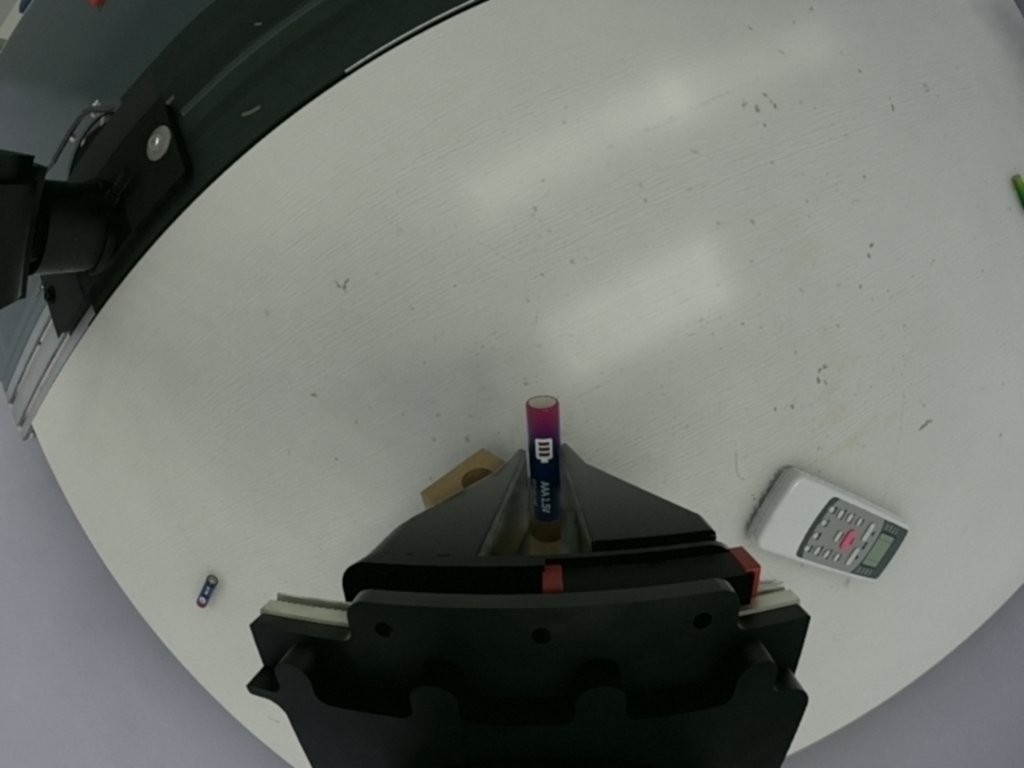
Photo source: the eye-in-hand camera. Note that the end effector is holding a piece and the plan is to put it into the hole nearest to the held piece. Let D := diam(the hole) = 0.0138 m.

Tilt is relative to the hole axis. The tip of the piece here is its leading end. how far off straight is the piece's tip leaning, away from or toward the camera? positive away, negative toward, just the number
-10°
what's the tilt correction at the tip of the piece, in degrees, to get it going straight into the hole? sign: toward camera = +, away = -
-10°
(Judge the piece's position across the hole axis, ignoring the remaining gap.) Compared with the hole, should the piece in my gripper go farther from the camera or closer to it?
It should go closer to the camera.
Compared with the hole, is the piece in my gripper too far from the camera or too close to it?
It's too far from the camera.
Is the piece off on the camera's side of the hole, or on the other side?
the other side
